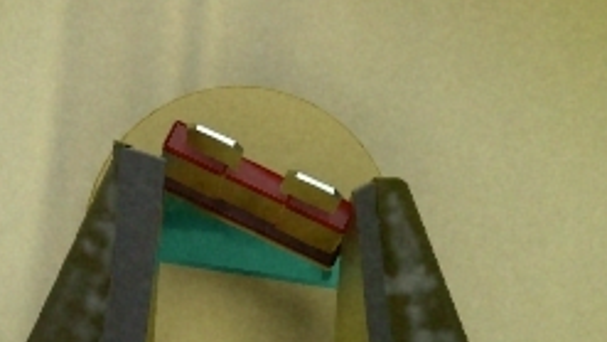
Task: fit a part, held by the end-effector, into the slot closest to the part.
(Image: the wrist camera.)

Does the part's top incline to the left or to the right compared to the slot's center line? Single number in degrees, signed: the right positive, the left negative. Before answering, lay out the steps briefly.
Leading end at x=251, y=203
10 mm back along its center line: x=258, y=182
If it were straight, that would be at x=258, y=185
The difference has a component of 0.4 px to the left
At about 11.09 px/mm, that's 0.4 / 11.09 = 0.0 mm
Its top leans asin(0.0 / 10) = 0° that way
Final answer: 0
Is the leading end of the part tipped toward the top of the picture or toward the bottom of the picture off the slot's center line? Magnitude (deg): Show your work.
Leading end at x=251, y=203
10 mm back along its center line: x=258, y=182
If it were straight, that would be at x=258, y=185
The difference has a component of 3.3 px toward the top of the picture
At about 10.95 px/mm, that's 3.3 / 10.95 = 0.3 mm
Its top leans asin(0.3 / 10) = 2° that way, so its leading end points toward the bottom of the picture
Final answer: 2 degrees down
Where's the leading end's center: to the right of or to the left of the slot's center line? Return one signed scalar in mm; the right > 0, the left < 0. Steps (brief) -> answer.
Leading end at x=251, y=203, slot at x=242, y=237
Gap along the axis ≈ 22.5 mm
Pushed straight in, it lands at x=237, y=237
Its miss has a component of 4.6 px to the left
Scale that way ≈ 9.07 px/mm
Offset = 4.6 / 9.07 = 0.5 mm
Final answer: -0.5
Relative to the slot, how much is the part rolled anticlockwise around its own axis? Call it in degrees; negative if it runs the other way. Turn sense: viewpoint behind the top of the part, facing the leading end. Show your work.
Across its leading end, its midline runs from x=160, y=160 to x=342, y=247
Matched to the slot, that would run from x=151, y=188 to x=350, y=219
So it's rolled about 17° clockwise
Final answer: -17
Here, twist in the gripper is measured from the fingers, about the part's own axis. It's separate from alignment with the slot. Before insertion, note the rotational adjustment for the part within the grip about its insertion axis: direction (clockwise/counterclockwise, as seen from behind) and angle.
Counterclockwise, 21°
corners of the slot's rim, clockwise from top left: x=153, y=192, x=338, y=221, x=330, y=282, x=143, y=254
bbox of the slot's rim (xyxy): [143, 192, 338, 282]
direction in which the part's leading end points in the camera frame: [-0.10, 0.23, 0.97]
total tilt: 2 degrees
